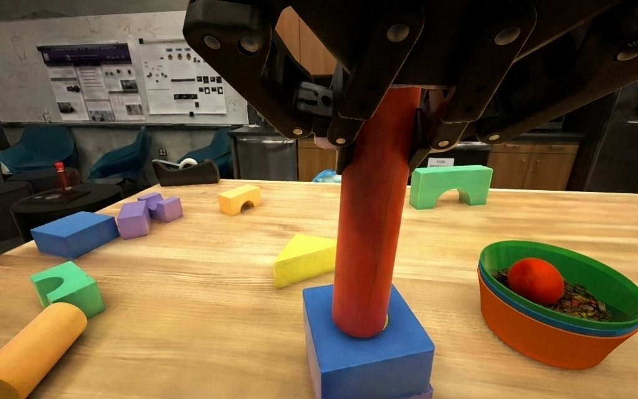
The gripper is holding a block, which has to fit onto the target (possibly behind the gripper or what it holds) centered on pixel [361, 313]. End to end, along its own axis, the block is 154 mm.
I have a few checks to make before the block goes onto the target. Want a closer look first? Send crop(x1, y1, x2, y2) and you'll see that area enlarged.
crop(190, 69, 520, 399)
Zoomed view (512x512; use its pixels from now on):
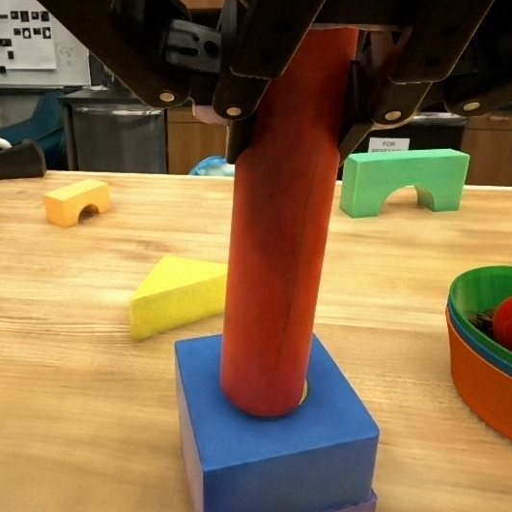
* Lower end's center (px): x=261, y=383
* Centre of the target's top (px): x=265, y=379
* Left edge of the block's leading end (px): x=220, y=377
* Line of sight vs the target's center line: 47°
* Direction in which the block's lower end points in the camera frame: [-0.04, 0.92, 0.39]
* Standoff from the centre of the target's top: 2.7 mm
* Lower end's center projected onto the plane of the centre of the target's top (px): x=260, y=388
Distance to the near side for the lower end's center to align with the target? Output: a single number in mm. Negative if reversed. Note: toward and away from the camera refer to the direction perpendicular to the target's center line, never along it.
-5.8
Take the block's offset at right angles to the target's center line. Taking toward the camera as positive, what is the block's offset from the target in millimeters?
5.8 mm
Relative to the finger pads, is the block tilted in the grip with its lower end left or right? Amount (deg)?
1° left
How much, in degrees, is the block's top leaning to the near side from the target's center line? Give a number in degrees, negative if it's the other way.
1
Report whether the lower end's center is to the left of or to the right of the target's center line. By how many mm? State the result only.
2.0 mm left
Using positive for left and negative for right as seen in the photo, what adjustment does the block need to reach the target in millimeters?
-2.0 mm
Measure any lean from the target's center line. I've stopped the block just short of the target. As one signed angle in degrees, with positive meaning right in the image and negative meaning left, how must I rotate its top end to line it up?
-3°
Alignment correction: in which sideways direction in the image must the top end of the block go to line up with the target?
Left
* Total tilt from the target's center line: 4°
